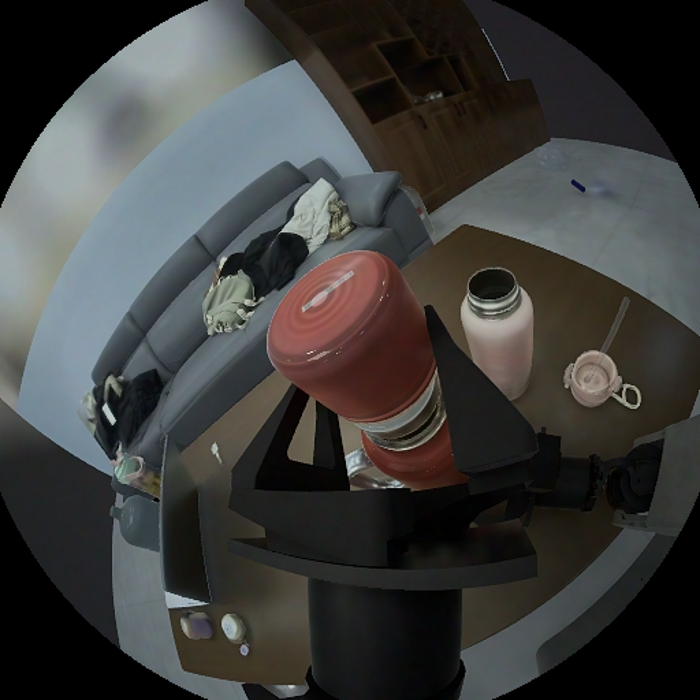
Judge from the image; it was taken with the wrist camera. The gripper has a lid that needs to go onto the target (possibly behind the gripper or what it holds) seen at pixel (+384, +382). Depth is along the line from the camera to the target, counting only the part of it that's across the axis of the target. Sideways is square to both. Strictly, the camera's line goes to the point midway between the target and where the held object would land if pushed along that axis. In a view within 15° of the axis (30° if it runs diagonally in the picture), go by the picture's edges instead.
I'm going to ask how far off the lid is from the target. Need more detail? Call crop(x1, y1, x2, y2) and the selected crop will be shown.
crop(230, 220, 500, 490)
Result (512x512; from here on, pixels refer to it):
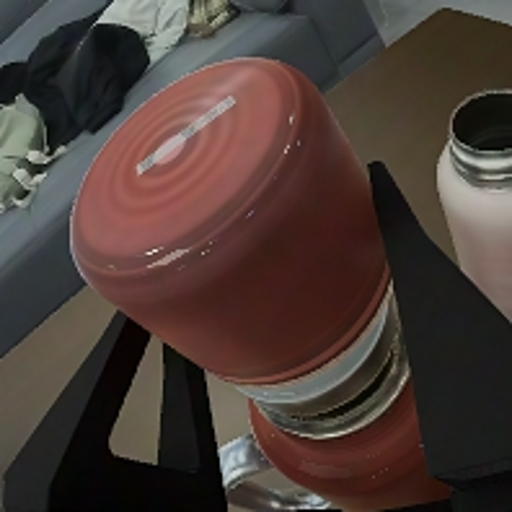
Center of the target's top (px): [292, 309]
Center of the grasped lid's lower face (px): [280, 272]
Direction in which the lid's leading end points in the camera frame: [0.51, 0.53, 0.67]
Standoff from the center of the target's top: 9 mm
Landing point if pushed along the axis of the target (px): [293, 290]
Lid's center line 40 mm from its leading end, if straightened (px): [197, 167]
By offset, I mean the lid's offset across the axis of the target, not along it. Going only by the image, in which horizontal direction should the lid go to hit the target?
Leftward
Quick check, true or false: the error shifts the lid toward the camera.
False
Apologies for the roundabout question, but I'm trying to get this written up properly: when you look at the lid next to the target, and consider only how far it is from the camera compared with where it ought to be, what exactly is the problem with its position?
It's too far from the camera
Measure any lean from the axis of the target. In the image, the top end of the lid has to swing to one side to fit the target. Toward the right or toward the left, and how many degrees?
Toward the right, 2°
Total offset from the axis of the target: 6 mm
